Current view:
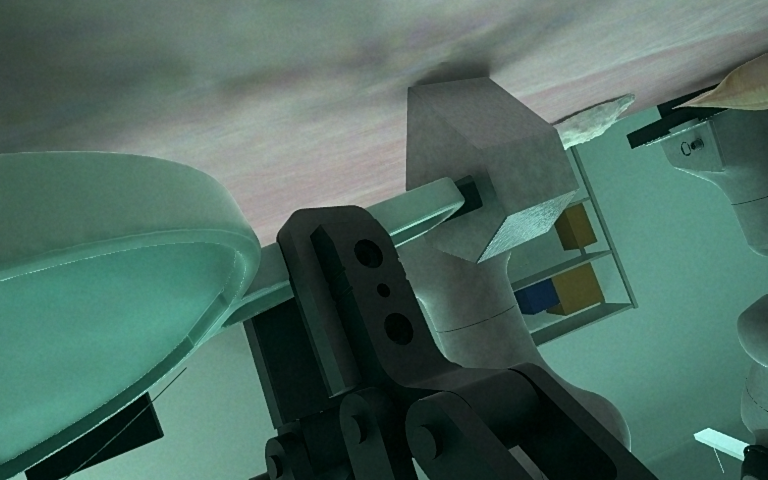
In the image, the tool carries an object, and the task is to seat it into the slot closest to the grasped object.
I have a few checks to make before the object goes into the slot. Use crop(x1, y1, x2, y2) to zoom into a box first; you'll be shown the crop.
crop(360, 110, 520, 270)
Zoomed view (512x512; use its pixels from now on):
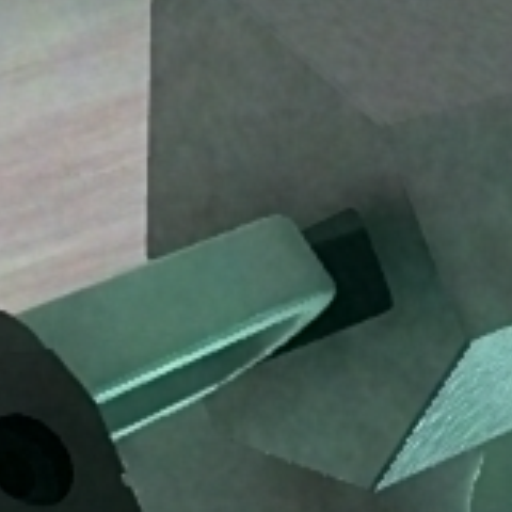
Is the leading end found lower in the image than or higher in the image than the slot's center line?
Higher
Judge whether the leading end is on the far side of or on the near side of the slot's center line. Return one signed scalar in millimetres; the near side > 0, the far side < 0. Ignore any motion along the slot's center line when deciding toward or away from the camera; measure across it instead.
0
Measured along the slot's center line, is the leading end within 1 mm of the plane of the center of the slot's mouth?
Yes
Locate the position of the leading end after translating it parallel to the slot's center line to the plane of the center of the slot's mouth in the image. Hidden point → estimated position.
(287, 286)
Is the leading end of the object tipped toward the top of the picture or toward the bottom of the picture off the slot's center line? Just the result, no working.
Up
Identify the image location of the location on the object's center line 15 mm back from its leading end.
(181, 332)
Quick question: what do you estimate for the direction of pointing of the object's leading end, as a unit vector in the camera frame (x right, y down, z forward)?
[0.67, -0.31, 0.68]
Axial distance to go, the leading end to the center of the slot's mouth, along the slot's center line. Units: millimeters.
1 mm
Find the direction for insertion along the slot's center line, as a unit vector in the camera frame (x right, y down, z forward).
[0.74, -0.26, 0.62]
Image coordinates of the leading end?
(282, 288)
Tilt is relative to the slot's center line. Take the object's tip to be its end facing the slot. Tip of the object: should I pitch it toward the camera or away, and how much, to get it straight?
Toward, 5°
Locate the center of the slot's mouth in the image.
(292, 293)
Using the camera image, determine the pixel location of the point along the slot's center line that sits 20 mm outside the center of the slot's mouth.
(139, 344)
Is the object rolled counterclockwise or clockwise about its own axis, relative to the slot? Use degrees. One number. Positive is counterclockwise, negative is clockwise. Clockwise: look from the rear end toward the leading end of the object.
13
